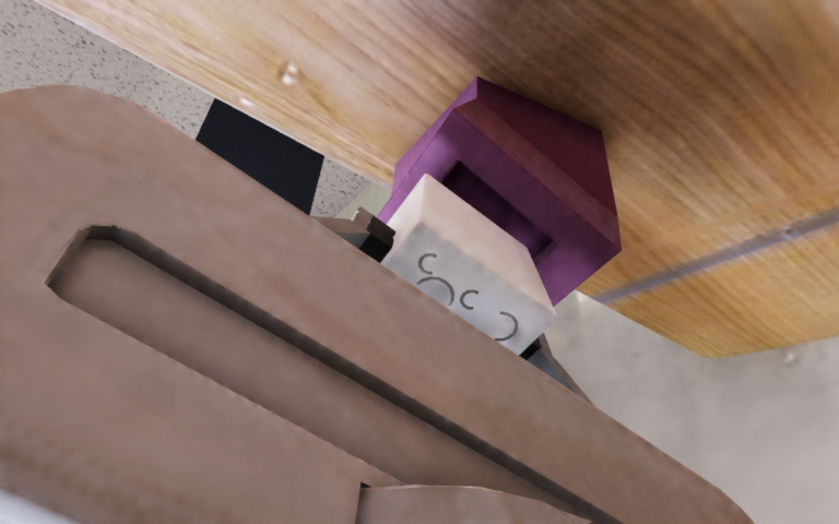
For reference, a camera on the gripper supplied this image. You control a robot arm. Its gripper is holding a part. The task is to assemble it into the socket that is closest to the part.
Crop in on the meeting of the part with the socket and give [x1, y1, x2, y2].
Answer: [300, 100, 640, 440]
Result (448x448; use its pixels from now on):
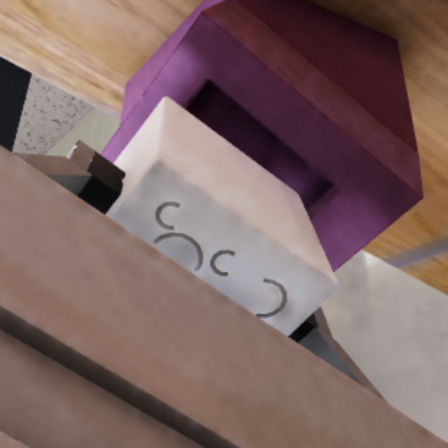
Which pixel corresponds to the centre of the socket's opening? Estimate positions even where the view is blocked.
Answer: (220, 193)
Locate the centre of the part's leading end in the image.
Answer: (182, 208)
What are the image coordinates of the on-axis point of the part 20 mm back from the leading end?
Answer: (182, 237)
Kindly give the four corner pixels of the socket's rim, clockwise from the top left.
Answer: (206, 76), (342, 191), (232, 292), (115, 194)
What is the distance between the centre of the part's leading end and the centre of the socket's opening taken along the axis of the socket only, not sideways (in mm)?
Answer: 17 mm
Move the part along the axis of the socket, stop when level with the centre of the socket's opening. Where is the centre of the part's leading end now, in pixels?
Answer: (196, 188)
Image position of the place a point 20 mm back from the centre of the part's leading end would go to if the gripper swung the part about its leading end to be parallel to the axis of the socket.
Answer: (161, 236)
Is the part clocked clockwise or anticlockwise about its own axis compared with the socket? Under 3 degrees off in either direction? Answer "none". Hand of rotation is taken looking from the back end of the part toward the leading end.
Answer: none
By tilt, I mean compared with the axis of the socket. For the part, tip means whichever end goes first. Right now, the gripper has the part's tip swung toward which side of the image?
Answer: Left
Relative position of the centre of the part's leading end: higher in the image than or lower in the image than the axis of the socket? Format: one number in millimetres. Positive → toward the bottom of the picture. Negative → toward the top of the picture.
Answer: 0
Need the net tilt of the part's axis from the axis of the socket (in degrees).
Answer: 17.6 degrees
